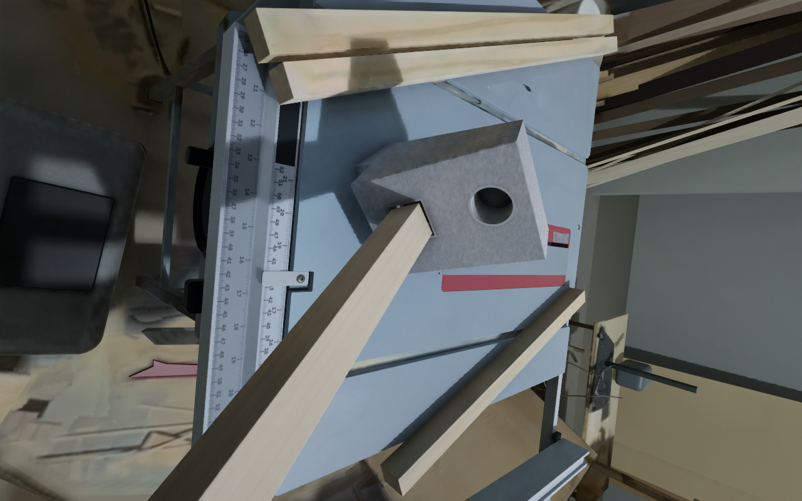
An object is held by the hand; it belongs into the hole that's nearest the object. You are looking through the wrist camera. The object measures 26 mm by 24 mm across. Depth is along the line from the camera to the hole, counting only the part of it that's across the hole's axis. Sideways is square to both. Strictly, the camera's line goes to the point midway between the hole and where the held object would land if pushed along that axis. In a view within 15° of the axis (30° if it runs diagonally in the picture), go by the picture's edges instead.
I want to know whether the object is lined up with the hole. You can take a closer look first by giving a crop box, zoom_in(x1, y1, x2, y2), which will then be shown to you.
zoom_in(340, 180, 490, 330)
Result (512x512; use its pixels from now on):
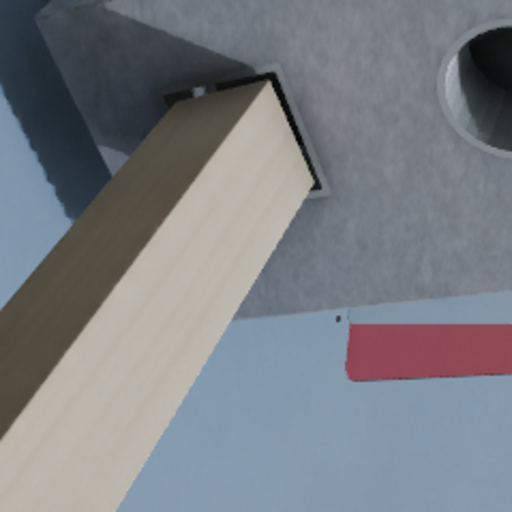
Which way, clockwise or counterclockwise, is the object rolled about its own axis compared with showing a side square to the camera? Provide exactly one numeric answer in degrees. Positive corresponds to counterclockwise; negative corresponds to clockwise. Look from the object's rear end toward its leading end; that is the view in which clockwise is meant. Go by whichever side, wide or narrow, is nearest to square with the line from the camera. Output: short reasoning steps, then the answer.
Across its leading end, its midline runs from (221, 90) to (267, 191)
Square to the camera, that would run from (196, 107) to (293, 176)
So it's rolled about 36° clockwise
=> -36
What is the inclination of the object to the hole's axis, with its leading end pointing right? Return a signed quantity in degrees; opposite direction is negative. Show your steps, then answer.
Leading end at (245, 141)
50 mm back along its center line: (150, 273)
If it were straight, that would be at (158, 277)
The difference has a component of 9.4 px left
At about 5.32 px/mm, that's 9.4 / 5.32 = 1.8 mm
Its rear end leans asin(1.8 / 50) = 2° that way, so its leading end points right
=> +2
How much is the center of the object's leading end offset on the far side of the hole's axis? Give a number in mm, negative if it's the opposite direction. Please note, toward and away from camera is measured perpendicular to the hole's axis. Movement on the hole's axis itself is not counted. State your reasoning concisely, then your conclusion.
Leading end at (245, 141), hole at (242, 142)
Gap along the axis ≈ 2.1 mm
Pushed straight in, it lands at (248, 136)
Its miss has a component of 7.6 px toward the camera
Scale that way ≈ 3.64 px/mm
Offset = 7.6 / 3.64 = 2.1 mm
=> -2.1
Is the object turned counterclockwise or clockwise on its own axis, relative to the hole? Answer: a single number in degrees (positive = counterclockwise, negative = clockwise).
+2
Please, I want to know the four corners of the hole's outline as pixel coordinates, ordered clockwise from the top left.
(162, 95), (274, 70), (322, 189), (213, 206)
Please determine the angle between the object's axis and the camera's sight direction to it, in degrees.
37
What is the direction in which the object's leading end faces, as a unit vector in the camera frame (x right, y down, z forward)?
[0.38, -0.56, 0.74]
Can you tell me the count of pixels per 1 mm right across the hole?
4.5
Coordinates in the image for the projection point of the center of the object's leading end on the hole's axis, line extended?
(239, 147)
